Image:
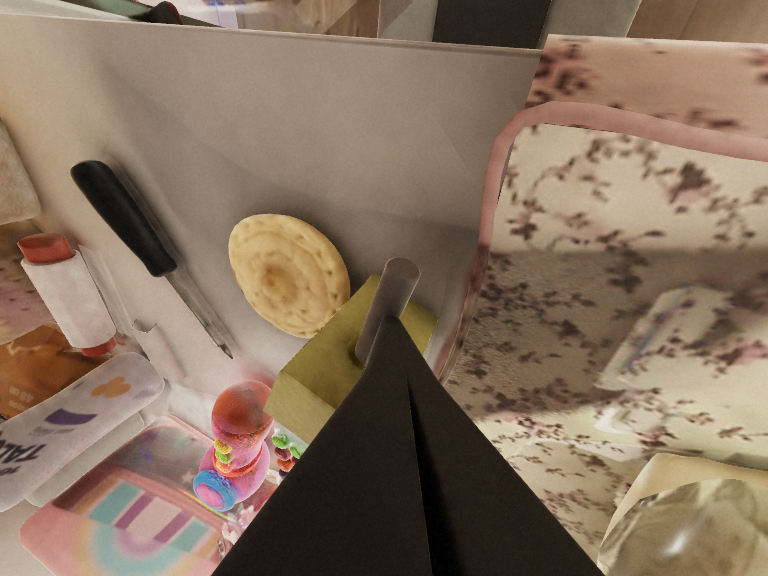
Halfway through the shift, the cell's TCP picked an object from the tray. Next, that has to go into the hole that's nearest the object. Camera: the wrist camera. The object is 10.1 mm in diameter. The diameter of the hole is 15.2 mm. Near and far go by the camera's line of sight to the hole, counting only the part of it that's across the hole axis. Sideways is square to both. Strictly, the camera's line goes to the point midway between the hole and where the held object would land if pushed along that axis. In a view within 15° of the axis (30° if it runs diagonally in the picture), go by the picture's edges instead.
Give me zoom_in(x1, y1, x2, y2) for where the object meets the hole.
zoom_in(320, 290, 440, 410)
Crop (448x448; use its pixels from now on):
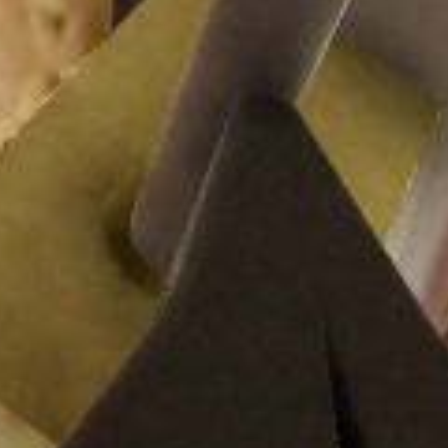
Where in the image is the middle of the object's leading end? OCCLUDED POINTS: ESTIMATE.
[175, 239]
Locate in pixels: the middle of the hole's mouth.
[170, 236]
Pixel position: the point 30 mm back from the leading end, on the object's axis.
[258, 46]
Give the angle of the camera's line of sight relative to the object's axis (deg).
35 deg
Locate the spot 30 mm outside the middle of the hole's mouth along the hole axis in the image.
[306, 53]
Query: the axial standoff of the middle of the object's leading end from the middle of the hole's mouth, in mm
2.0 mm
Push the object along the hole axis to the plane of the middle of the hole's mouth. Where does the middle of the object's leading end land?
[167, 250]
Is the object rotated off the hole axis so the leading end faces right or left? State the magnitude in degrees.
Right, 8 deg
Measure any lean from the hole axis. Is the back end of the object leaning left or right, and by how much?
Left, 8°
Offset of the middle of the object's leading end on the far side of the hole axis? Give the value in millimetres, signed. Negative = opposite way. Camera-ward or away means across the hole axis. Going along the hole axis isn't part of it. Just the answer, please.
-1.6
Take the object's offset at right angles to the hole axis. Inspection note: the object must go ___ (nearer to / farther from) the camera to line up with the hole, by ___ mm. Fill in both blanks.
Farther from, 1.6 mm
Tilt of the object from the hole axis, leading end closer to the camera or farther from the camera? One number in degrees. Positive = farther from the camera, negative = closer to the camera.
7
